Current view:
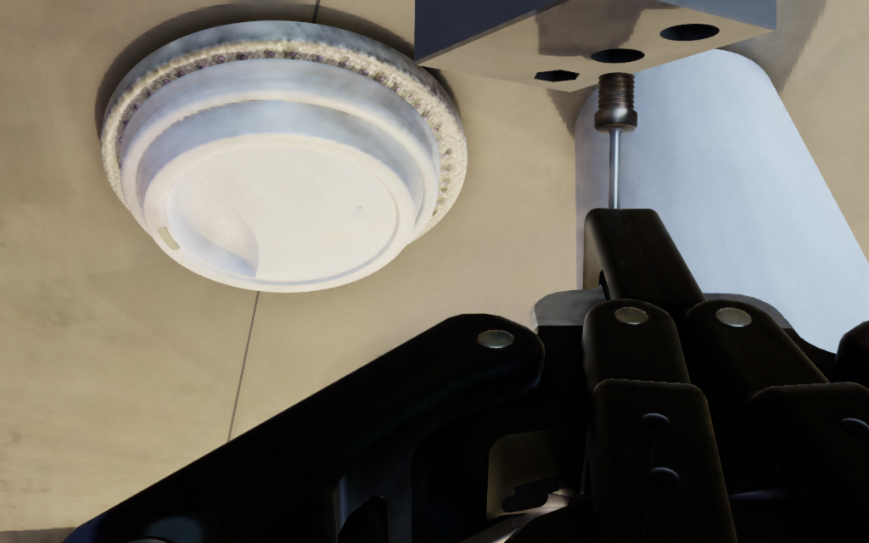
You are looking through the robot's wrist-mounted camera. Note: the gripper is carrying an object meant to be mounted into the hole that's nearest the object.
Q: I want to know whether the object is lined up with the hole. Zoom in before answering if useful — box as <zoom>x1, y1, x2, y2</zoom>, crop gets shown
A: <zoom>480, 0, 720, 240</zoom>
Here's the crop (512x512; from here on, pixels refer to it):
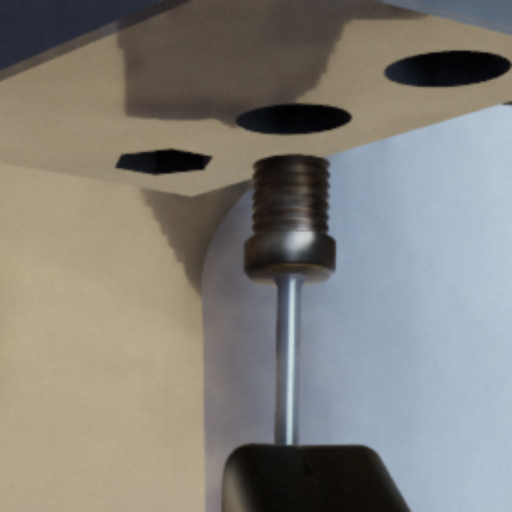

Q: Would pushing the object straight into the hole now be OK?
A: No. Swing the object's rear end 3 degrees to the far side, pivoting on its leading end. Then guide it straight in.

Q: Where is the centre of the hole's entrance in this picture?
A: [293, 119]

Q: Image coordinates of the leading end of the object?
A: [291, 166]

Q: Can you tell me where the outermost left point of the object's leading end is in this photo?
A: [252, 167]

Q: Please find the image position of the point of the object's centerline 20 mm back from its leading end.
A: [287, 399]

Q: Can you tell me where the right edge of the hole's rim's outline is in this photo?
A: [351, 117]

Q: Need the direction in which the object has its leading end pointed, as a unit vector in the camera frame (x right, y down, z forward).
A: [0.04, -0.99, 0.11]

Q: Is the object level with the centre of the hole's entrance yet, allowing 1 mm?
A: no

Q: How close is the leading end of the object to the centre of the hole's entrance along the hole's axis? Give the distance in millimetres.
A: 4.0 mm

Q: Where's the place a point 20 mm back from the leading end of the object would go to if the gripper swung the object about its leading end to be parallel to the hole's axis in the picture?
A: [290, 401]

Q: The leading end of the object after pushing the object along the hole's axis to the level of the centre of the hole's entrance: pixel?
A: [291, 120]

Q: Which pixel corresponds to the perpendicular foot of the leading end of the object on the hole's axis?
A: [293, 165]
